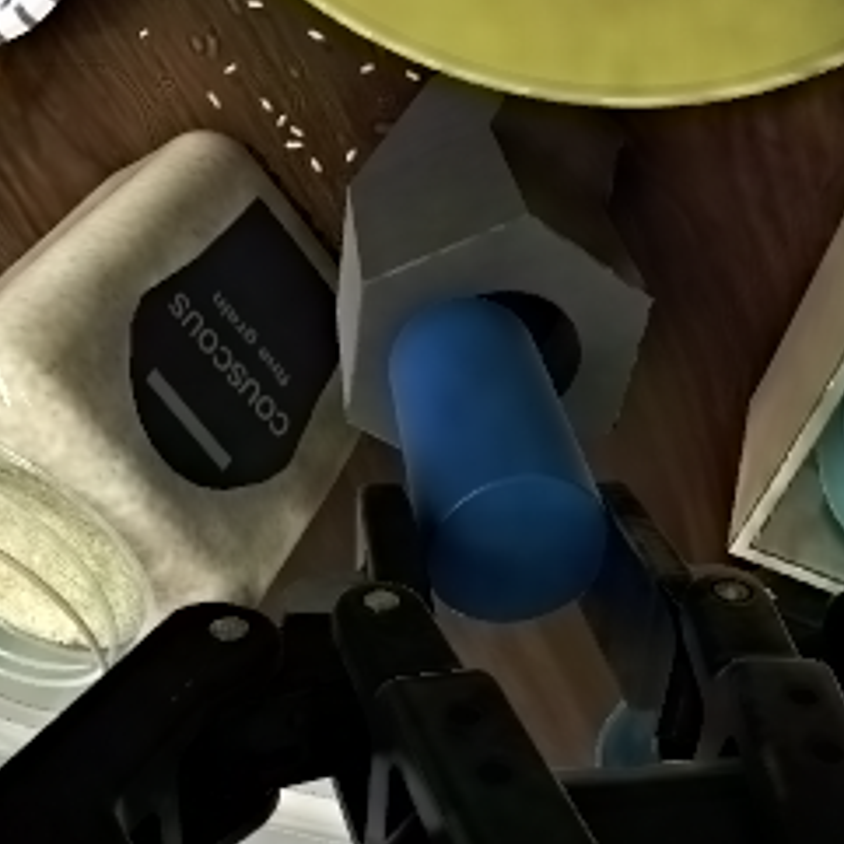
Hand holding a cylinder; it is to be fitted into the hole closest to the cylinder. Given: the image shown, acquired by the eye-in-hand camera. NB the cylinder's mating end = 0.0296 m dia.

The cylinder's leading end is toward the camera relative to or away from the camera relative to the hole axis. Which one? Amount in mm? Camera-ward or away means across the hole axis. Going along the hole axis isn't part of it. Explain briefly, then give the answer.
Leading end at (462,362), hole at (498,362)
Gap along the axis ≈ 1.9 mm
Pushed straight in, it lands at (460,357)
Its miss has a component of 15.6 px toward the camera
Scale that way ≈ 3.93 px/mm
Offset = 15.6 / 3.93 = 4.0 mm
So: Toward, 4.0 mm
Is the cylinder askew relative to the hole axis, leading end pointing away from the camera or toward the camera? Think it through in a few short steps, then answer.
Leading end at (462,362)
50 mm back along its center line: (509,517)
If it were straight, that would be at (505,545)
The difference has a component of 24.3 px toward the camera
At about 4.2 px/mm, that's 24.3 / 4.2 = 5.8 mm
Its rear end leans asin(5.8 / 50) = 7° that way, so its leading end points away from the camera
So: Away
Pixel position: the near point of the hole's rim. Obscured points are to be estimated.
(481,294)
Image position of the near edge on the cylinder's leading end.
(443,298)
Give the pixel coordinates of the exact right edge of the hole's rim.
(580,341)
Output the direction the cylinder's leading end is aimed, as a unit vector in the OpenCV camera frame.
[0.00, -0.54, 0.84]
